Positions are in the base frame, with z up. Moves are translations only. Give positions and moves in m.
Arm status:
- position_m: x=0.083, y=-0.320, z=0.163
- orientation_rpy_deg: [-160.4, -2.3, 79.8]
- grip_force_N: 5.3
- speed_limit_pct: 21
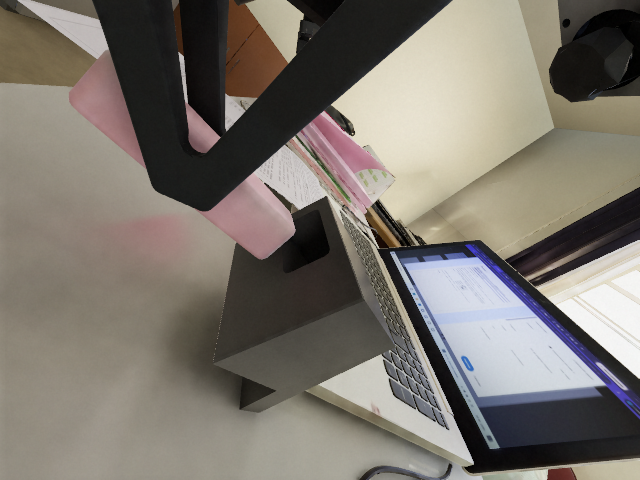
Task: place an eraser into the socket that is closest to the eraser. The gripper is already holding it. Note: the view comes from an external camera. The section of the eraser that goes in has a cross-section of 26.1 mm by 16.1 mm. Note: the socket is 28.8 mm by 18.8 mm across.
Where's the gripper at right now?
x=0.083, y=-0.320, z=0.163
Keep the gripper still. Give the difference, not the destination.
x=0.000, y=0.000, z=0.000
